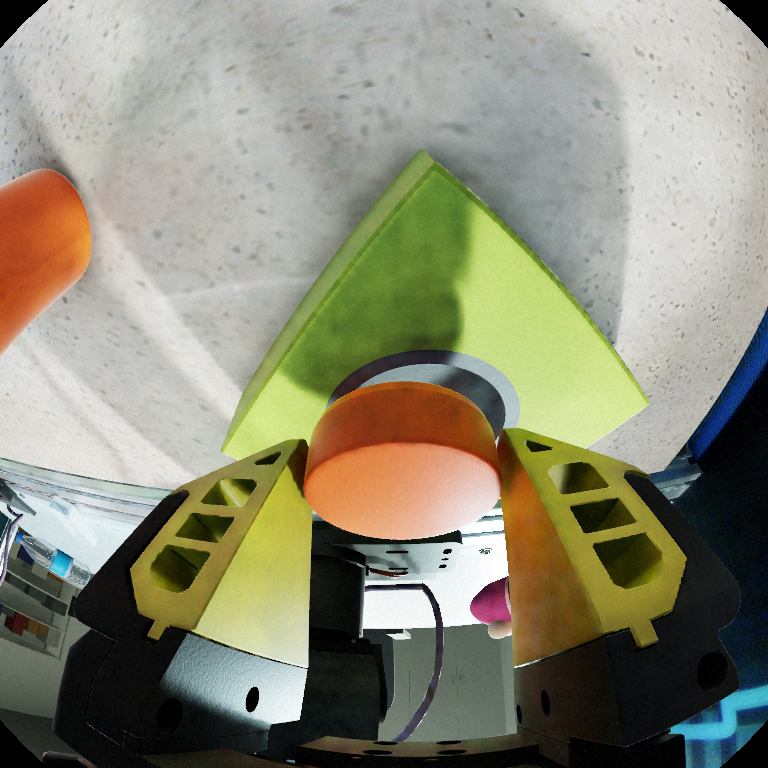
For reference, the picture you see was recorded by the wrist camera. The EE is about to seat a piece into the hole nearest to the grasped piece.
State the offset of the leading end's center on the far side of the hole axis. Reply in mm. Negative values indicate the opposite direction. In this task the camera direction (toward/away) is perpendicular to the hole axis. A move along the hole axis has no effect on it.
-4.4

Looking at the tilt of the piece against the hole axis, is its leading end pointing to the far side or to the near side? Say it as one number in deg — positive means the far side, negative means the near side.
+1.1

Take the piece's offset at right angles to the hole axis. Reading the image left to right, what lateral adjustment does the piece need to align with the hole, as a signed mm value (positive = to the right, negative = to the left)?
+6.5 mm

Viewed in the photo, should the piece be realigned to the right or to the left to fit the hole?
Right
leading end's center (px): (402, 446)
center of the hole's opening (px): (423, 428)
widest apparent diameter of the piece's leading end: 175 px
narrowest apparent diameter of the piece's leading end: 110 px
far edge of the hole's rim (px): (424, 473)
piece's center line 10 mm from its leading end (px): (402, 475)
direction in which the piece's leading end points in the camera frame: [0.02, -0.67, 0.74]
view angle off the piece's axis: 52.3°
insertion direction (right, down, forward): [0.01, -0.68, 0.73]
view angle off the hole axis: 50.6°

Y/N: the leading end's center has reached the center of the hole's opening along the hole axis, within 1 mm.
no
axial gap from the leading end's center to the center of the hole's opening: 9.7 mm
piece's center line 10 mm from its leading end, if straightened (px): (403, 476)
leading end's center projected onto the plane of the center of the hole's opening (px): (401, 420)
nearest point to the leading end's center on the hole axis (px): (425, 453)
